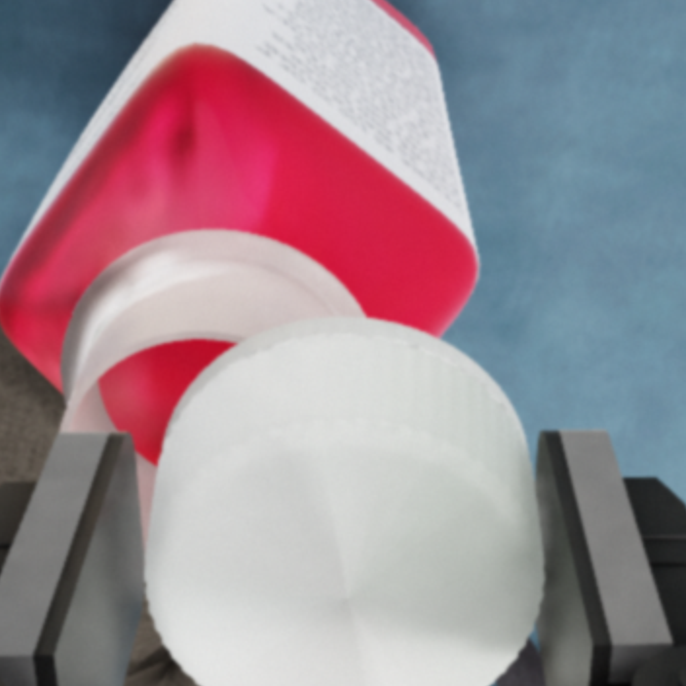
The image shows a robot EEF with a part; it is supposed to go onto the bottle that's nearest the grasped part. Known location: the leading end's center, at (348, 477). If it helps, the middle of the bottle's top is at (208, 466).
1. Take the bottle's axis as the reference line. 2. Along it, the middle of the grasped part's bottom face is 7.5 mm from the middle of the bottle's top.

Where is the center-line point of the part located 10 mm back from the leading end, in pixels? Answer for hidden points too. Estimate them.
(347, 533)

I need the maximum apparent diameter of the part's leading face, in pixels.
368 px

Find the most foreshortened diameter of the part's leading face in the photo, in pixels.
303 px

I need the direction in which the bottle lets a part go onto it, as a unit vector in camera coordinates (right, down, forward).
[-0.08, -0.44, 0.89]

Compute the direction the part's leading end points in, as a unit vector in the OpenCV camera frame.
[-0.08, -0.50, 0.86]

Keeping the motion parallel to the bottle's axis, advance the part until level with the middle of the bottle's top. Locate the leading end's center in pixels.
(348, 443)

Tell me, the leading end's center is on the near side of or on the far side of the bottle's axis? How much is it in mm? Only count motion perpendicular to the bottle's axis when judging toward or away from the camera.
near side, 4.9 mm

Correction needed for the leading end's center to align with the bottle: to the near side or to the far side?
far side

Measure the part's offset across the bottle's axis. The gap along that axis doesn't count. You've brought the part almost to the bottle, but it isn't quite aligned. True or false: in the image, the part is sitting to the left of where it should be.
False

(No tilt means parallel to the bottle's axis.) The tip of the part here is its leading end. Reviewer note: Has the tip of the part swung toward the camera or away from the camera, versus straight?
The tip has swung 4° toward the camera.

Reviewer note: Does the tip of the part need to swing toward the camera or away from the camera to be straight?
The tip needs to swing 4° away from the camera.
